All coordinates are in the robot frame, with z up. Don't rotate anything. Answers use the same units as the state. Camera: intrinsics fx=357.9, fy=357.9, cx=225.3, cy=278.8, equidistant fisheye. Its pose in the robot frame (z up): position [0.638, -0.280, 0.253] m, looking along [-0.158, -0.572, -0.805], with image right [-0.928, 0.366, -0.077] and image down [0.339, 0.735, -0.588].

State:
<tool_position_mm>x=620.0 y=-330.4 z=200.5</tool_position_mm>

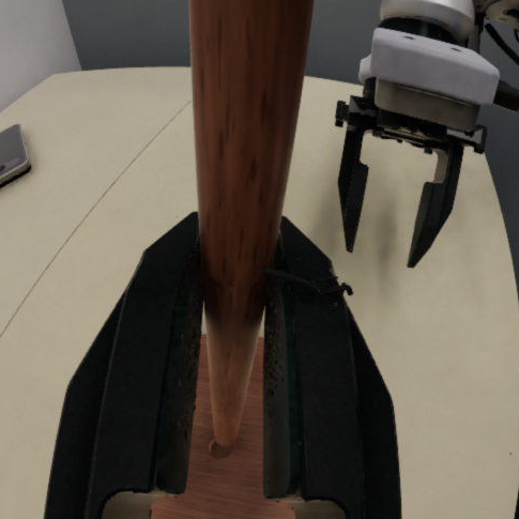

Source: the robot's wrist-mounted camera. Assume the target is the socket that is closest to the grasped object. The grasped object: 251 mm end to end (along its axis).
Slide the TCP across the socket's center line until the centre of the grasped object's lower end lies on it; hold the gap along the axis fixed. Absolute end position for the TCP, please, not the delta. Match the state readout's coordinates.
x=625.2 y=-326.2 z=200.5

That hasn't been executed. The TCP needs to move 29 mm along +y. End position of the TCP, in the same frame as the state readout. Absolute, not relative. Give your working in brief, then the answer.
Now at x=620.0 y=-330.4 z=200.5
Move by x=0.0 y=29.0 z=0.0
x: 620.0 + 0.0 = 620.0
y: -330.4 + 29.0 = -301.4
z: 200.5 + 0.0 = 200.5
Answer: x=620.0 y=-301.4 z=200.5
